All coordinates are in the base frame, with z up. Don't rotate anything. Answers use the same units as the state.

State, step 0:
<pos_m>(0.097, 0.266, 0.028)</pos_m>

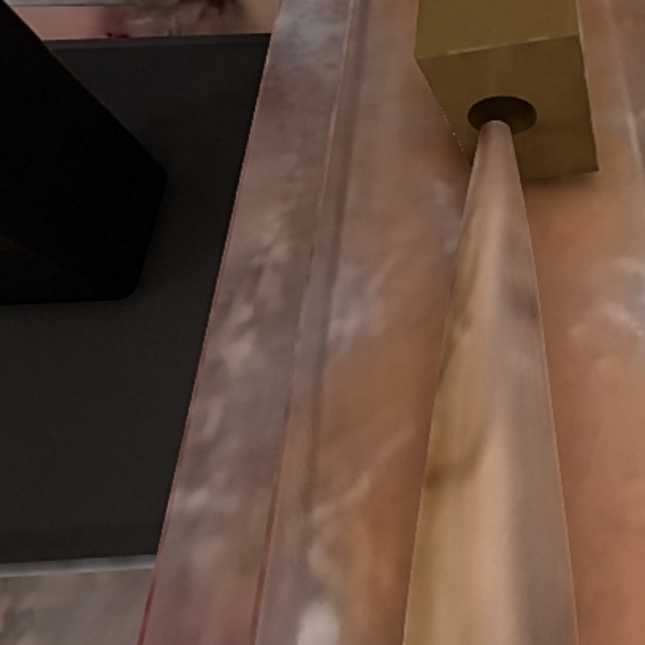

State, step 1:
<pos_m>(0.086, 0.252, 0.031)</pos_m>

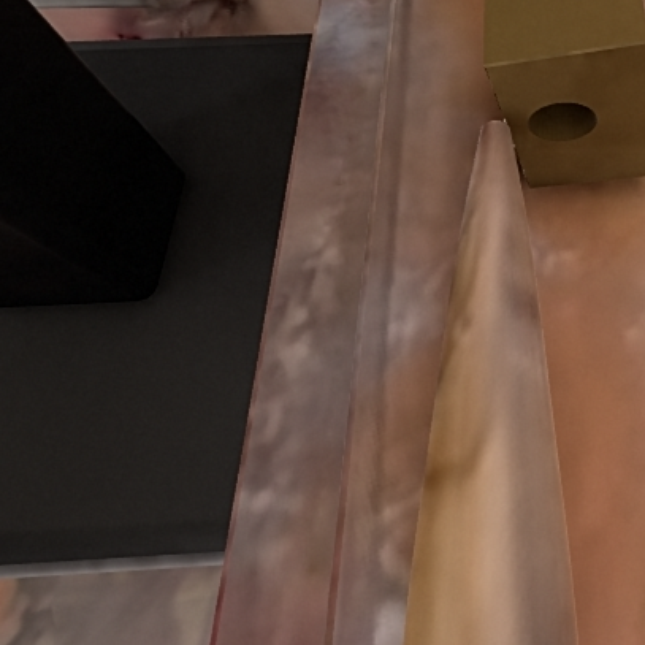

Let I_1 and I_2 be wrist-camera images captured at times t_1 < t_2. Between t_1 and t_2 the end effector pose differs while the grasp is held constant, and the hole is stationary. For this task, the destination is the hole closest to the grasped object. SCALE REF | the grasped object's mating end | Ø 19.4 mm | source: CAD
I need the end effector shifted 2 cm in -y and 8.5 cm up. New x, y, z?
(0.086, 0.232, 0.116)
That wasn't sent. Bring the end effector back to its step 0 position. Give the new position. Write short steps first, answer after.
Now at (0.086, 0.252, 0.031)
Move by (0.011, 0.014, -0.003)
x: 0.086 + 0.011 = 0.097
y: 0.252 + 0.014 = 0.266
z: 0.031 - 0.003 = 0.028
Answer: (0.097, 0.266, 0.028)
